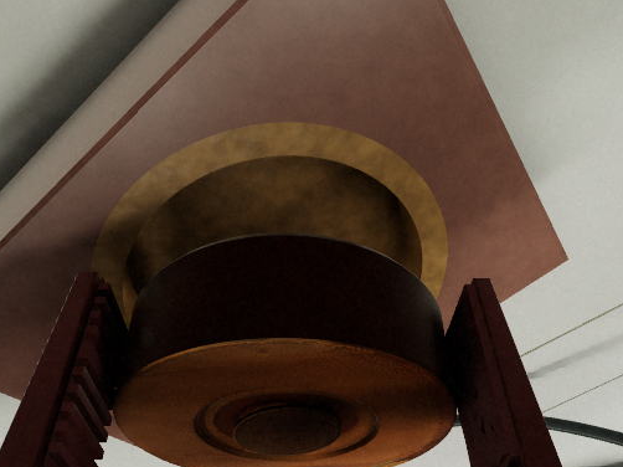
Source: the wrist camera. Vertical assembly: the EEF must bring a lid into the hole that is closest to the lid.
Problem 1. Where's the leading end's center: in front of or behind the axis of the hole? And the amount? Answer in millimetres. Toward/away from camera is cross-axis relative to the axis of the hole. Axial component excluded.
in front, 0.3 mm

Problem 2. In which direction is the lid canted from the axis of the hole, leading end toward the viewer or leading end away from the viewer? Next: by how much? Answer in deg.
toward, 10°

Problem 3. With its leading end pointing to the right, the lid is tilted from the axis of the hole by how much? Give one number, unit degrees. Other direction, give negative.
13

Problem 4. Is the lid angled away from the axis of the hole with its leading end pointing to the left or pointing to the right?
right
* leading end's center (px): (290, 331)
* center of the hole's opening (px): (281, 297)
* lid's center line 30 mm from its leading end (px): (288, 436)
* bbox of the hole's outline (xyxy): [123, 155, 422, 392]
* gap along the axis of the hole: 14.9 mm
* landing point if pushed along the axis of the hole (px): (280, 296)
